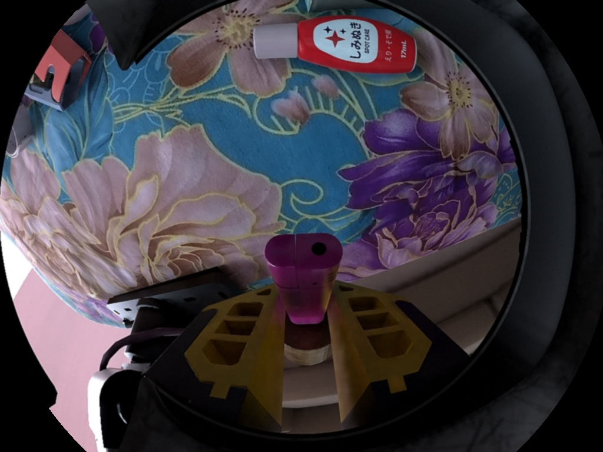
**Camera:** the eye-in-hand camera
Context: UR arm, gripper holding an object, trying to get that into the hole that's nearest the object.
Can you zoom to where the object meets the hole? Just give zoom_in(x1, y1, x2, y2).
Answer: zoom_in(200, 180, 370, 350)
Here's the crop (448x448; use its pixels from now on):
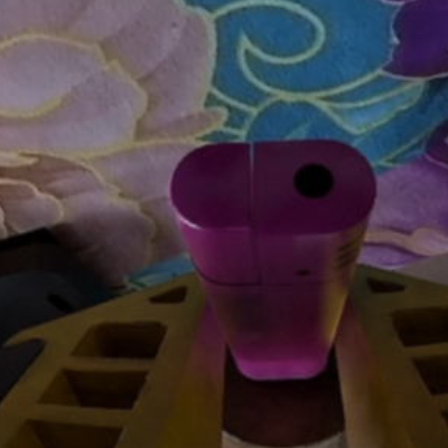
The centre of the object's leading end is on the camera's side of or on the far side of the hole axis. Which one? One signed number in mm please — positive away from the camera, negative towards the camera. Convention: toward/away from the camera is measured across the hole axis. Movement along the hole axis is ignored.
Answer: 0
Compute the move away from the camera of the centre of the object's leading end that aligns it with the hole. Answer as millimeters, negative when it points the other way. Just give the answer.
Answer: 0
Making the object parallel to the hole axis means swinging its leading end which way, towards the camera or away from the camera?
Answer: towards
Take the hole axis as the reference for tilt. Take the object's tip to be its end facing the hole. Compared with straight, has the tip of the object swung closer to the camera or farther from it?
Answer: farther
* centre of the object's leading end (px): [281, 357]
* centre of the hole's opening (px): [281, 362]
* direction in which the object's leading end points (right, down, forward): [0.03, 0.58, 0.81]
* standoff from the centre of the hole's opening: 3 mm
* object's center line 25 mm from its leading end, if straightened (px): [279, 296]
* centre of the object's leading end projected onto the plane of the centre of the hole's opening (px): [281, 363]
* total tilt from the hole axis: 15.9 degrees
